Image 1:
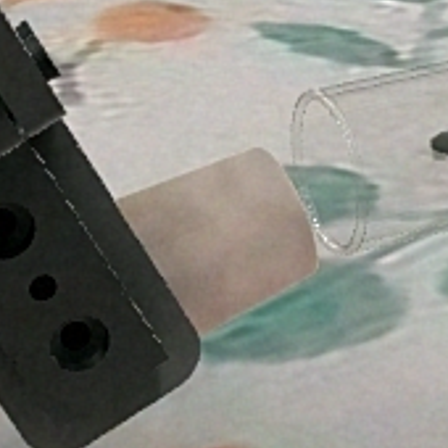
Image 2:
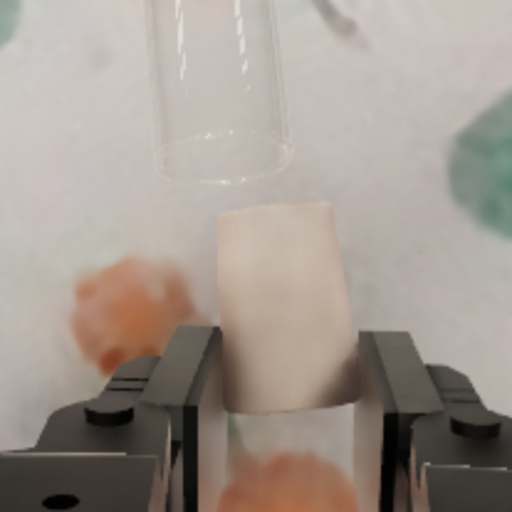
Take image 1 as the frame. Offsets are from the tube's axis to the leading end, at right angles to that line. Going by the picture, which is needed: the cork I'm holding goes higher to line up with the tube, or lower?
higher
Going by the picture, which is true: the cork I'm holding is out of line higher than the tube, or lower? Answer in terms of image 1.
lower
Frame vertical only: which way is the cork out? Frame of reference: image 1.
Toward the bottom
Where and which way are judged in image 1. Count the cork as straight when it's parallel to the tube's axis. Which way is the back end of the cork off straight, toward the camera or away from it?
Away from the camera, by 6°.
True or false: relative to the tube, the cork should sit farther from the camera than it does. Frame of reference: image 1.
True
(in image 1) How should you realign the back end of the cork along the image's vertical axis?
Tilt it up
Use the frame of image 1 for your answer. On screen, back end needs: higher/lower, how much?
Higher, 12°
